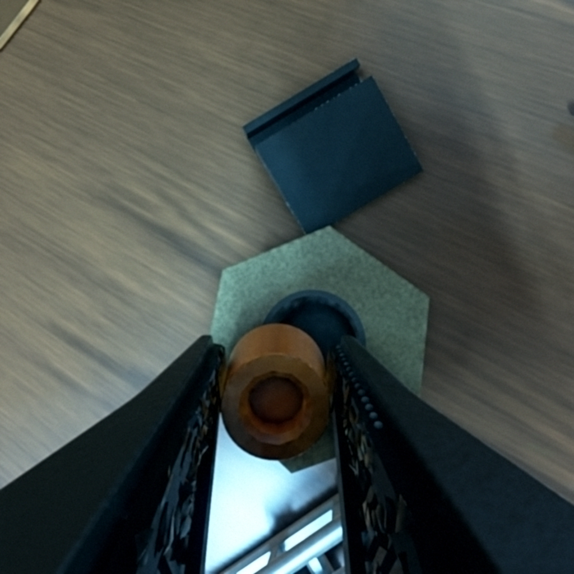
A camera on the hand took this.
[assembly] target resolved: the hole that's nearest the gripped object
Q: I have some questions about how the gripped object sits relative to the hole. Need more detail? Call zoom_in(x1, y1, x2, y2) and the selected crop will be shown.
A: zoom_in(180, 290, 410, 520)
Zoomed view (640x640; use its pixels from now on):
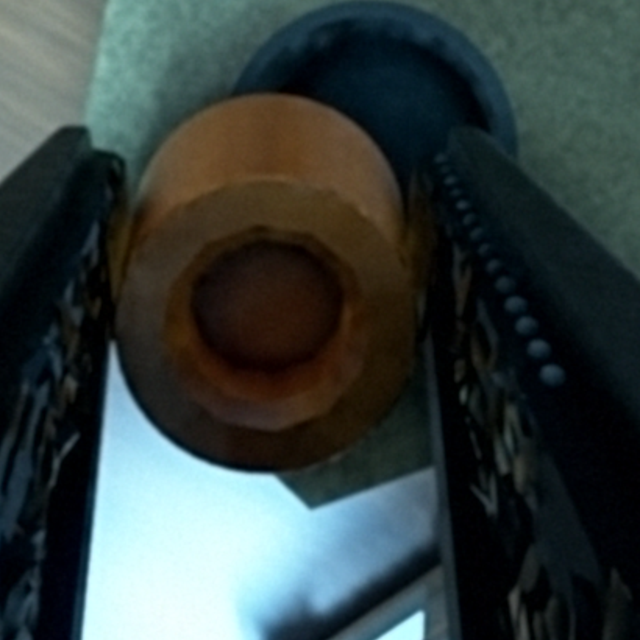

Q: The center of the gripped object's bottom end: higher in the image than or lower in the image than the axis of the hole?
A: Lower

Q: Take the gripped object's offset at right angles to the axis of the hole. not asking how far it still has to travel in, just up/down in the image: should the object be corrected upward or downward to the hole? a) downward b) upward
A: b

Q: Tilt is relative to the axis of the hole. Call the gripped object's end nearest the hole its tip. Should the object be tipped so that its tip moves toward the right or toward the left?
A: Its tip should move toward the right.

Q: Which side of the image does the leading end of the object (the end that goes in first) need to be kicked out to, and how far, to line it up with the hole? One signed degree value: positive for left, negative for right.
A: -9.3°

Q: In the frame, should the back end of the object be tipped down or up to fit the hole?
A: up

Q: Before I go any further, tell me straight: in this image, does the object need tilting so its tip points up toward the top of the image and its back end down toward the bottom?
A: No

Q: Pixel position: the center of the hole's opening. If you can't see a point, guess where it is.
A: (366, 145)

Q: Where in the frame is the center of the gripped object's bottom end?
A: (268, 227)

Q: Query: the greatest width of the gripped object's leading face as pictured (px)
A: 271 px

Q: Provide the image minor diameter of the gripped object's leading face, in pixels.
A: 265 px

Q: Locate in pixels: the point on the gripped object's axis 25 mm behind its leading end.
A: (267, 313)

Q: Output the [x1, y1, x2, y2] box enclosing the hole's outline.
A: [238, 16, 499, 280]

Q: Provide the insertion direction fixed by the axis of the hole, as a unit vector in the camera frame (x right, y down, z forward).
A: [0.14, 0.20, 0.97]

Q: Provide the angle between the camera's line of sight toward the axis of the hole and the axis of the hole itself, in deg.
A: 4.7°

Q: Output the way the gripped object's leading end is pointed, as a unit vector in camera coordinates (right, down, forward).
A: [-0.03, -0.04, 1.00]

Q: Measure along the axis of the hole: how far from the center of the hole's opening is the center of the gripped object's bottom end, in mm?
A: Can't tell exactly when looking along the axis: about 0 to 12 mm. A look from the side would settle it.

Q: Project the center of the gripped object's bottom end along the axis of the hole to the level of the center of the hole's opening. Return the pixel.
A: (278, 225)

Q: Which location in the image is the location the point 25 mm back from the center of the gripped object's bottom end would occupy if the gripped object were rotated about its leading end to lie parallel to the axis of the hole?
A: (218, 240)
